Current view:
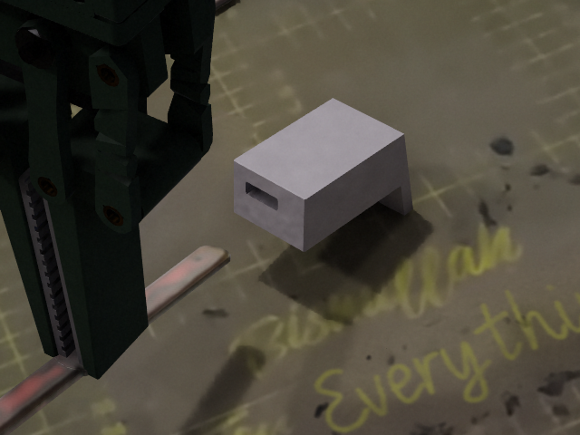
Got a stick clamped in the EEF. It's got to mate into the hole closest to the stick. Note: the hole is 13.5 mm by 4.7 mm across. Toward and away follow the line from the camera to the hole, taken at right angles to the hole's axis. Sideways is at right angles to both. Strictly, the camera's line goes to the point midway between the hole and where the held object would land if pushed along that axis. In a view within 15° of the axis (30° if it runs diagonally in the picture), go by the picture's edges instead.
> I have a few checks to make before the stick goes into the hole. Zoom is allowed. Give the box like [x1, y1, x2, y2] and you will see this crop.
[70, 80, 350, 360]
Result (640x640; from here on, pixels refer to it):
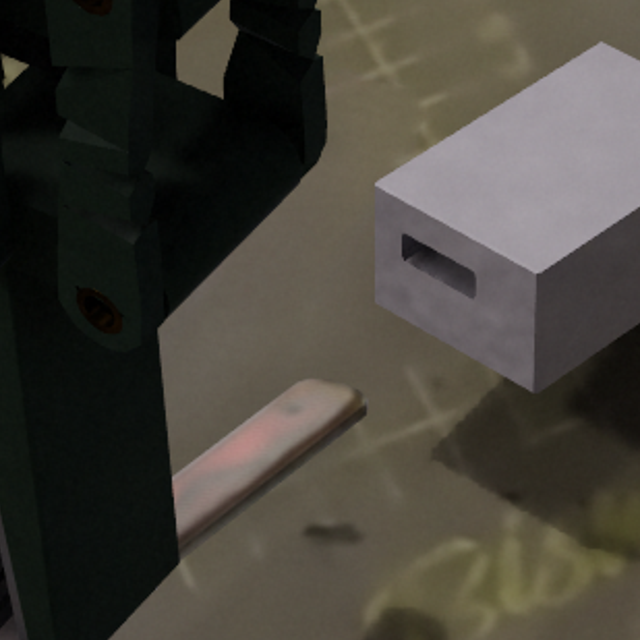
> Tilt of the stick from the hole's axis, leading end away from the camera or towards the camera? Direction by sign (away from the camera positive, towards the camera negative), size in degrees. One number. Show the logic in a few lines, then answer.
If it were straight, the stick would be seen about 56° from end-on
It's seen about 47° from end-on
Its rear end leans 56 - 47 = 9° towards the camera, so its leading end points away from the camera
So: 9
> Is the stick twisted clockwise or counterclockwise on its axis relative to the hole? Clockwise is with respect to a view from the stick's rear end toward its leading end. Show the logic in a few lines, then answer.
Across its leading end, its midline runs from (315, 378) to (374, 399)
Matched to the hole, that would run from (315, 376) to (374, 402)
So it's rolled about 5° counterclockwise
So: counterclockwise
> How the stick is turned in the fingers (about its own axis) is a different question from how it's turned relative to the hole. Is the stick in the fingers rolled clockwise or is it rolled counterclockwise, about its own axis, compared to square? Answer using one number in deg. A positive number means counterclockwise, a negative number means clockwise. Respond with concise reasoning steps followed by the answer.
Across its leading end, its midline runs from (315, 378) to (374, 399)
Square in the fingers, that would run from (315, 376) to (374, 402)
So it's rolled about 5° counterclockwise
So: 5
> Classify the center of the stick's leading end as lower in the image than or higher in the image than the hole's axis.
lower
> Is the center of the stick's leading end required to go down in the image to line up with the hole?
no
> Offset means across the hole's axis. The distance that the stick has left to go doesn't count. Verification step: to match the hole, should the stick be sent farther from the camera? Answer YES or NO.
NO
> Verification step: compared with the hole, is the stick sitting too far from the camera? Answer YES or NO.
YES
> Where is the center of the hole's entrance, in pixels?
(438, 266)
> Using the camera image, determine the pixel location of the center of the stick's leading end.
(345, 389)
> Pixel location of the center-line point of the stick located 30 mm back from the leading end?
(207, 494)
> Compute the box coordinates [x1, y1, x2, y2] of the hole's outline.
[401, 231, 475, 300]
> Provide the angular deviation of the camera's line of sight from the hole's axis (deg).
54 degrees
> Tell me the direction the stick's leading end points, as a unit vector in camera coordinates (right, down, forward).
[0.55, -0.43, 0.71]
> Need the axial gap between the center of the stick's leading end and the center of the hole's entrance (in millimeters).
21.7 mm
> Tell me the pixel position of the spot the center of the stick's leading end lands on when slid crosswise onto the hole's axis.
(326, 338)
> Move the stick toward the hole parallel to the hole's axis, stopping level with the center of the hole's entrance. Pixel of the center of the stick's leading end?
(456, 315)
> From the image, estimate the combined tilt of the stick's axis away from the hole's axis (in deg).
9 degrees
